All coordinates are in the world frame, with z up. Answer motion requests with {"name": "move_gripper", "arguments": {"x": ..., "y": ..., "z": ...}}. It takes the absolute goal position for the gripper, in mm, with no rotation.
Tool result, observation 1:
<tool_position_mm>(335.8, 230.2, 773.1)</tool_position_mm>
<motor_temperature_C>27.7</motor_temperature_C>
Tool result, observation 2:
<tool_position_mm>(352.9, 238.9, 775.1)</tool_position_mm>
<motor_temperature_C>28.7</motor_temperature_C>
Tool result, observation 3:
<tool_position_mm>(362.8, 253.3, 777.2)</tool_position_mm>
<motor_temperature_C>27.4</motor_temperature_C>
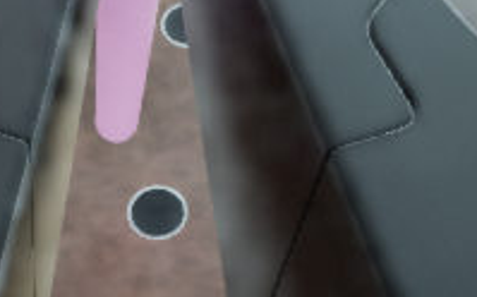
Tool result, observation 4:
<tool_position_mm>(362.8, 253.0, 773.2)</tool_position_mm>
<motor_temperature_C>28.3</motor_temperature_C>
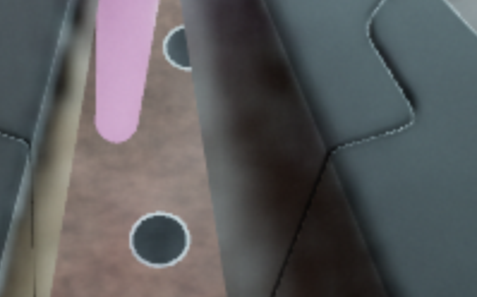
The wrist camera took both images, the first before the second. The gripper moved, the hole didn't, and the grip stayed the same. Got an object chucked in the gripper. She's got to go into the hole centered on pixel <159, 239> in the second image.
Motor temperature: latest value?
28.3 C
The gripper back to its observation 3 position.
{"name": "move_gripper", "arguments": {"x": 362.8, "y": 253.3, "z": 777.2}}
